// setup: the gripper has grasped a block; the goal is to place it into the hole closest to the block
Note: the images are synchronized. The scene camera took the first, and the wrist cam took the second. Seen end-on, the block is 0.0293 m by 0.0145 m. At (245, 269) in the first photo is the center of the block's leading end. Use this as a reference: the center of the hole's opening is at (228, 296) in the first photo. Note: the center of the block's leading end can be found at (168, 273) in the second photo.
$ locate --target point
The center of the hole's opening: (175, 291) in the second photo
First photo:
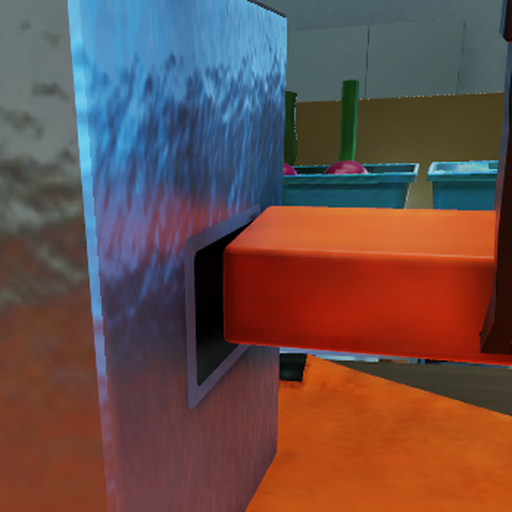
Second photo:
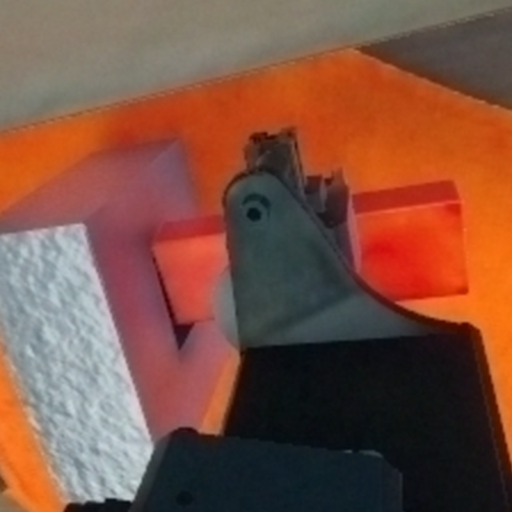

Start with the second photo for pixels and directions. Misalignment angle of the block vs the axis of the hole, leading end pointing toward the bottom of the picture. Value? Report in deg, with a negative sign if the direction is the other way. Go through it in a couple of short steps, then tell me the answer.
Leading end at (168, 273)
50 mm back along its center line: (329, 253)
If it were straight, that would be at (329, 256)
The difference has a component of 2.7 px toward the top of the picture
At about 3.48 px/mm, that's 2.7 / 3.48 = 0.8 mm
Its tail end leans asin(0.8 / 50) = 1° that way, so its leading end points toward the bottom of the picture
=> 1
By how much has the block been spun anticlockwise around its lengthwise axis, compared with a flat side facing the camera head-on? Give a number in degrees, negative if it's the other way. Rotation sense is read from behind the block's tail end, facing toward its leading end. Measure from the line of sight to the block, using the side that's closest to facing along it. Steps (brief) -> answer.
Across its leading end, its midline runs from (155, 232) to (181, 312)
Square to the camera, that would run from (162, 226) to (174, 320)
So it's rolled about 28° anticlockwise
=> 28
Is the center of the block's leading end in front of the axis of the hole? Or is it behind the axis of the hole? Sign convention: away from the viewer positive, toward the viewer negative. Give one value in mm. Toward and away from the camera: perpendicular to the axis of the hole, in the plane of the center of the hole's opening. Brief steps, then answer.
The second photo: leading end at (168, 273), hole at (175, 291)
The first photo: leading end at (245, 269), hole at (228, 296)
Let g be the gap along the axis, d the offset away from the second photo's camera, and s the offset downward in the second photo
s ≈ -5.8 mm
In the second photo it looks -1.4 mm out along the axis: 0.93 g + 0.37 d + 0.01 s = -1.4
In the first photo it looks -4.3 mm across the axis (down is positive): 0.98 d - 0.21 s = -4.3
Solving: g = 0.8 mm, d = -5.6 mm
=> -5.6
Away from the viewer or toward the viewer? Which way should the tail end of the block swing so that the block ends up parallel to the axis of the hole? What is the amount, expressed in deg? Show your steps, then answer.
If it were straight, the block would be seen about 68° from end-on
It's seen about 69° from end-on
Its tail end leans 69 - 68 = 1° away from the viewer, so its leading end points toward the viewer
=> Toward, 1°
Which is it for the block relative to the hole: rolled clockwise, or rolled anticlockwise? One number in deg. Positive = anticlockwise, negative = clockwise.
5
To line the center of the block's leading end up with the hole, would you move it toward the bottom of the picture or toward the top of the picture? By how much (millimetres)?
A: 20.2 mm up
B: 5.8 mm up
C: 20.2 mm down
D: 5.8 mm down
D
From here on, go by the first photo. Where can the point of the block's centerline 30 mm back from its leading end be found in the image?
(442, 279)
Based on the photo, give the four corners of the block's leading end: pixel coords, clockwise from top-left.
(220, 247), (266, 204), (265, 287), (221, 344)
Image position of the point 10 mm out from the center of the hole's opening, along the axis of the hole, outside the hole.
(293, 299)
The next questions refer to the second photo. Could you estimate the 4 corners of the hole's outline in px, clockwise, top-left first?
(170, 232), (195, 322), (179, 352), (151, 256)
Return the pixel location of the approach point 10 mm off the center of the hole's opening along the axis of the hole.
(204, 288)
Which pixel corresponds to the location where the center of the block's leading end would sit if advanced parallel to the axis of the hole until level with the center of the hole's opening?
(166, 273)
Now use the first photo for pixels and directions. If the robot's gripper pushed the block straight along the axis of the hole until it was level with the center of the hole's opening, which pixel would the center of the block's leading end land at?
(241, 269)
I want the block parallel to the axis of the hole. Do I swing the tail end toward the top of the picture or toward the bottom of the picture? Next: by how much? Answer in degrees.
Up, 1°
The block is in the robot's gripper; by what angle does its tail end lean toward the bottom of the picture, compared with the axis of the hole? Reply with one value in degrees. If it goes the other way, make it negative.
1
